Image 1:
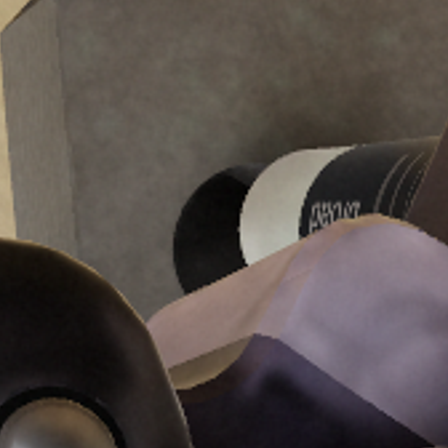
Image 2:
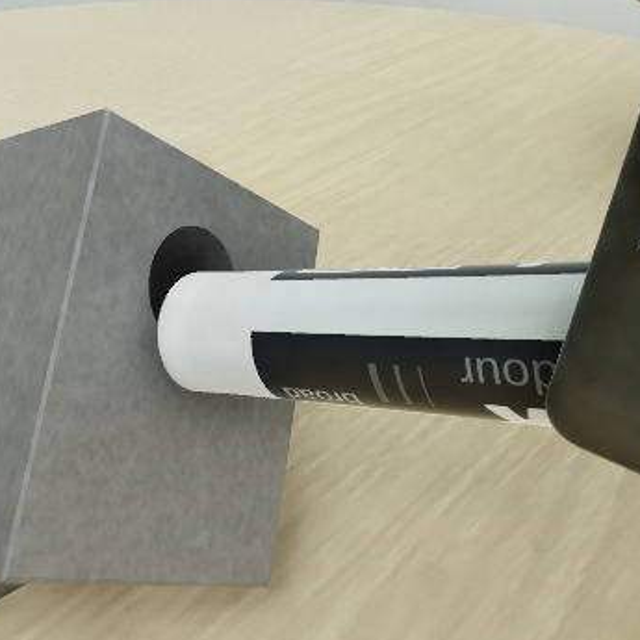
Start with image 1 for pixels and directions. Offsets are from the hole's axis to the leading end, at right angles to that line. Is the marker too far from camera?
Yes
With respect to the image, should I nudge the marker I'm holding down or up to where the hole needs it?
down
